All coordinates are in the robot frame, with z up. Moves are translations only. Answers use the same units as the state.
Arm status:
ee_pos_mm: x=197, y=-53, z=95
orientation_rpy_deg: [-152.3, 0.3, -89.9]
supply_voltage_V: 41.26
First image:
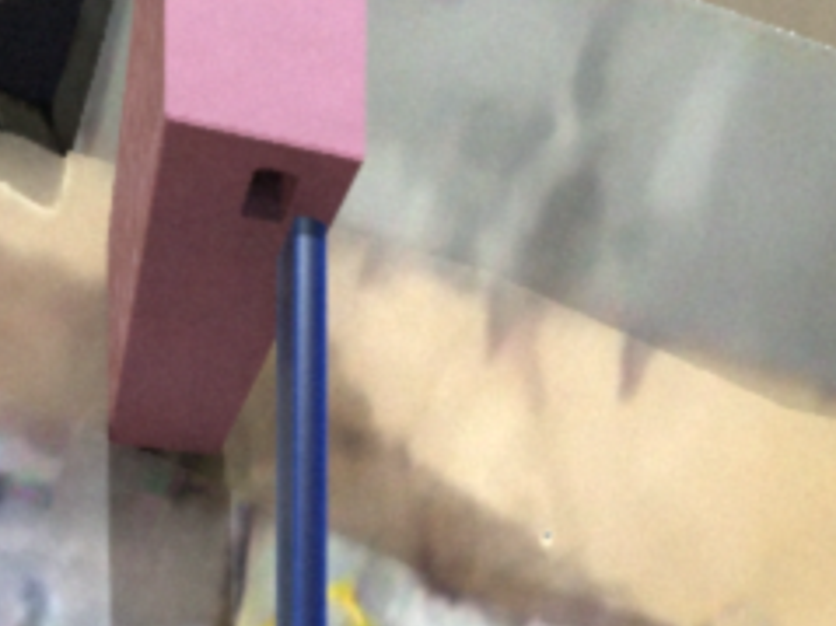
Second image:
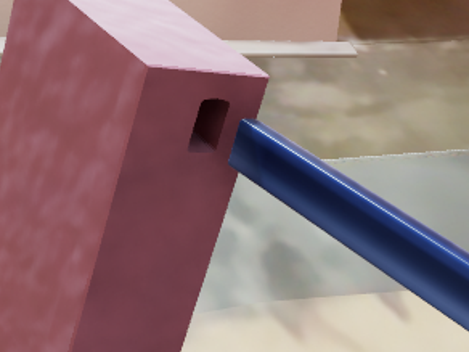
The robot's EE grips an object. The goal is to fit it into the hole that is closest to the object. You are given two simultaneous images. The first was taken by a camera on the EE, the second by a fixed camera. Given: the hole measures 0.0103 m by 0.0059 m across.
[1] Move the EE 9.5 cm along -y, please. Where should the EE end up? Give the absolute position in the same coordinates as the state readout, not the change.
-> x=197, y=-148, z=95
